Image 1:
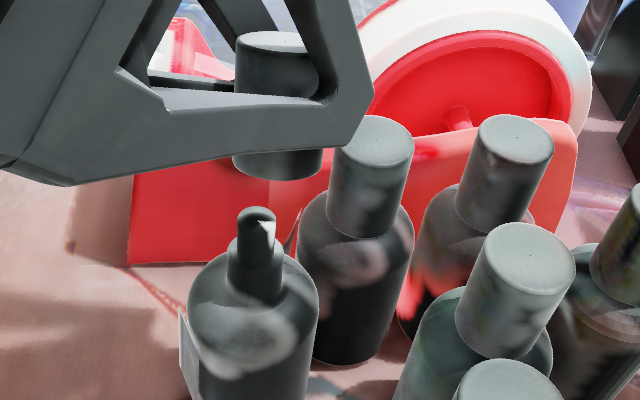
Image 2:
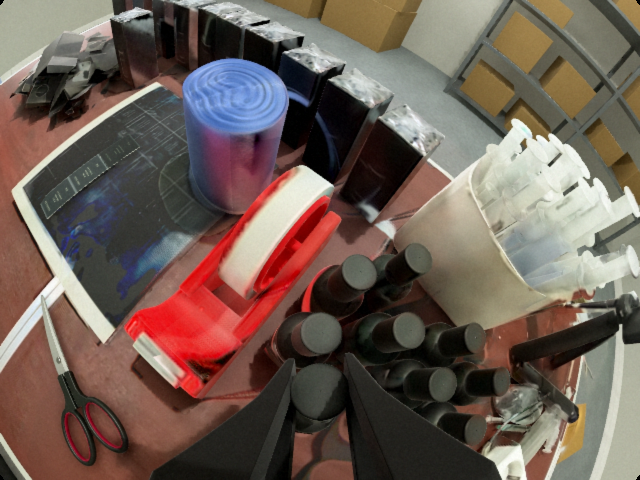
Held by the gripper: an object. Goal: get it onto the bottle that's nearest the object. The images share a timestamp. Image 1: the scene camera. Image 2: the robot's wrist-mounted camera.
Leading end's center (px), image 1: x=277, y=163
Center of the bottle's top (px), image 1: x=256, y=220
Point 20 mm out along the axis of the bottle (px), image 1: x=259, y=155
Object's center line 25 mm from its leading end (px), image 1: x=284, y=56
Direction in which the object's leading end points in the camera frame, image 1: [-0.09, 0.90, 0.44]
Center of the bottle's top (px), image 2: x=324, y=414
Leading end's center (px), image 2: x=320, y=399
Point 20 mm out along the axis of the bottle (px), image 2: x=338, y=421
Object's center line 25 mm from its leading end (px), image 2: x=320, y=392
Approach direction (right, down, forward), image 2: [-0.25, 0.43, 0.87]
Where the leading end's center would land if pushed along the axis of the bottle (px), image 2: x=315, y=396
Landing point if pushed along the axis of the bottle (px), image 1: x=275, y=192

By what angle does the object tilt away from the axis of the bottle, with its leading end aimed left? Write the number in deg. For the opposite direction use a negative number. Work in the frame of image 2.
-15

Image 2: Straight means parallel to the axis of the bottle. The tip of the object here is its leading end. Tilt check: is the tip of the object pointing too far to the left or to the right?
right

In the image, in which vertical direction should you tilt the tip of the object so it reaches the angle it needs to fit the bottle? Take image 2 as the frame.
Up

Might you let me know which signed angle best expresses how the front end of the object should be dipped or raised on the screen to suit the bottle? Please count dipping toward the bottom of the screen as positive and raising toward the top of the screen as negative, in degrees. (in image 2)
-12°

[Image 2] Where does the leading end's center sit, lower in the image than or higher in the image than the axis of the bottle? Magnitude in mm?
Higher, 9.0 mm

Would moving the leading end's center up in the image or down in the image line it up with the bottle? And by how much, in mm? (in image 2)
Down, 9.0 mm
